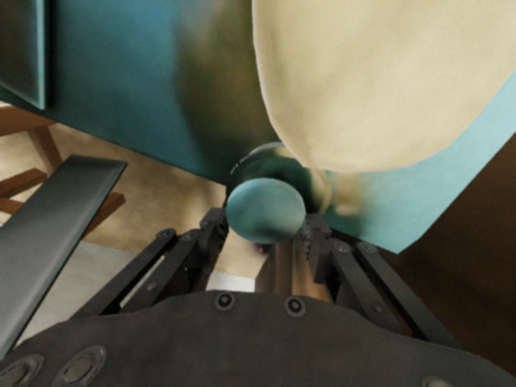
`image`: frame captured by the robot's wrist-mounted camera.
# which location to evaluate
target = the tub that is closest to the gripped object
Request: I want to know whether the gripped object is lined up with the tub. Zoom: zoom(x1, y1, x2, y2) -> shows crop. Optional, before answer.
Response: zoom(160, 40, 370, 250)
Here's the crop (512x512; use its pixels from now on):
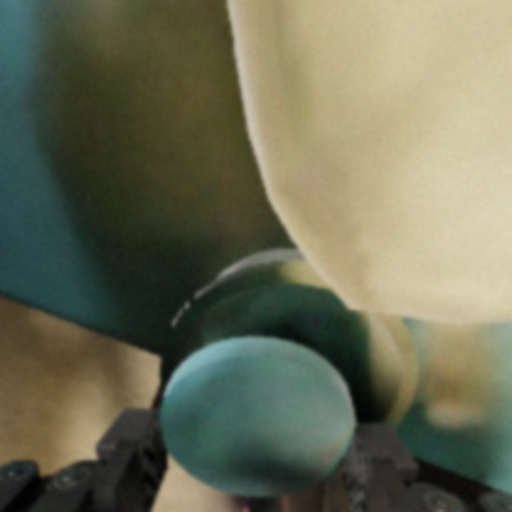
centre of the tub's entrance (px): (284, 388)
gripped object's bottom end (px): (257, 408)
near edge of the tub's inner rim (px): (290, 283)
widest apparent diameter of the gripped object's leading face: 179 px
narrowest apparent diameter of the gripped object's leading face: 132 px
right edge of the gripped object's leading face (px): (347, 411)
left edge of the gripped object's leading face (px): (169, 405)
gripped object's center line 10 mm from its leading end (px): (255, 439)
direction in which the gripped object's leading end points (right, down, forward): [0.07, -0.62, 0.78]
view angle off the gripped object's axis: 43°
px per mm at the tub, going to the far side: 2.8
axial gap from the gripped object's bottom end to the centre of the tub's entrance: 17.3 mm
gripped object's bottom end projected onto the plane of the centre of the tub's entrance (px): (260, 367)
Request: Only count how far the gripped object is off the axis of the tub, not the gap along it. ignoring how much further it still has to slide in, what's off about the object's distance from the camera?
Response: it's too close
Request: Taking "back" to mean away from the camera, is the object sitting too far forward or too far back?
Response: too far forward
